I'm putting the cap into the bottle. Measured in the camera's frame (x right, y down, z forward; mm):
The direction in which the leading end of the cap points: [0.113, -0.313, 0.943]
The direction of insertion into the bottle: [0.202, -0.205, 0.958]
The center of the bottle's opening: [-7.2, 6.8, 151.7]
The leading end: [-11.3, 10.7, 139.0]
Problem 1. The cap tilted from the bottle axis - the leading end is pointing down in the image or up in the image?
Up
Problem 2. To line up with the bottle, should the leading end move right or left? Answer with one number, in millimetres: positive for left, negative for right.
-1.3
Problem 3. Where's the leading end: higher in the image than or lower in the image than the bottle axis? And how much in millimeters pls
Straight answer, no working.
Lower, 1.2 mm
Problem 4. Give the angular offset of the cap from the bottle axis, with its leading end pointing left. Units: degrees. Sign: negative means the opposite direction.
5
